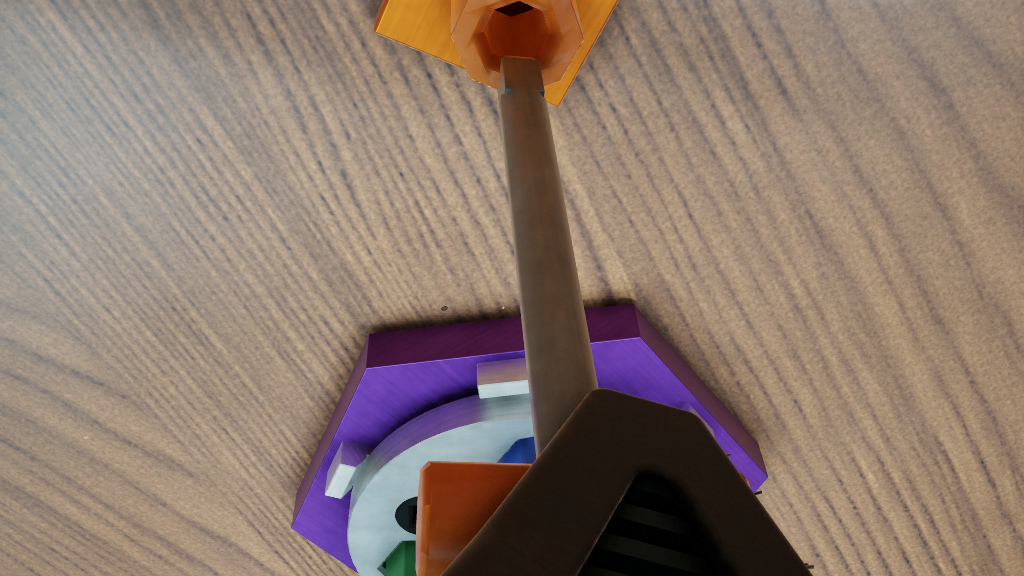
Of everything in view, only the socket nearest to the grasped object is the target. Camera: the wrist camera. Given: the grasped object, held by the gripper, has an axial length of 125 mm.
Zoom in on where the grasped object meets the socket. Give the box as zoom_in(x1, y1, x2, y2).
zoom_in(420, 0, 610, 190)
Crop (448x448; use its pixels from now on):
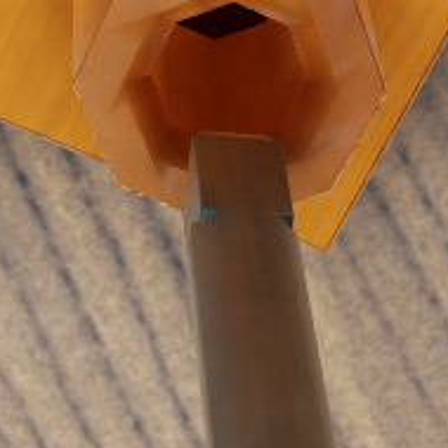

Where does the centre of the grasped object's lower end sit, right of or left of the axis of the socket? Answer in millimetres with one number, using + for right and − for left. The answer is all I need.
-1

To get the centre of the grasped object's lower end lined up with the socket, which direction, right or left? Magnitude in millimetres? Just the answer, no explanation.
Right, 1 mm

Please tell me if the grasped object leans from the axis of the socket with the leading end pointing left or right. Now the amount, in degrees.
Left, 1°

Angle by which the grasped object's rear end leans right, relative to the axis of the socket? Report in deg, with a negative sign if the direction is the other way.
1

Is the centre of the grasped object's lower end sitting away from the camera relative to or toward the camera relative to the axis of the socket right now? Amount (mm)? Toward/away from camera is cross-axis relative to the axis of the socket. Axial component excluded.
Away, 6 mm

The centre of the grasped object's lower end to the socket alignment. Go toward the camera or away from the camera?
Toward

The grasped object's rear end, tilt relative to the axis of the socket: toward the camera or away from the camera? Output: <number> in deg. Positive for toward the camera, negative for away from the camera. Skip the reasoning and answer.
0

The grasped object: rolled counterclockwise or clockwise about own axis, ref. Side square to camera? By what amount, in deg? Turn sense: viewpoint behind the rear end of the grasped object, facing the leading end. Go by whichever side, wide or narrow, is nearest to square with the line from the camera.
Clockwise, 14°

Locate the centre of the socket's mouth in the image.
x=230, y=88

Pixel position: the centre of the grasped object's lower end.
x=229, y=163

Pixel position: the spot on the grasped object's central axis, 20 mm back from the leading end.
x=245, y=276

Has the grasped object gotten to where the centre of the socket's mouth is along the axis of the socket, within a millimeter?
No

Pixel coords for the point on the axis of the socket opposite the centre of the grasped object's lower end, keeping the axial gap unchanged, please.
x=231, y=104

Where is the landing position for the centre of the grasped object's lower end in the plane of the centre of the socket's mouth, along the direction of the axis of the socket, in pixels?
x=227, y=146

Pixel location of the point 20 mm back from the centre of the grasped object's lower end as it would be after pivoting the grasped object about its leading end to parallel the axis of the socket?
x=240, y=276
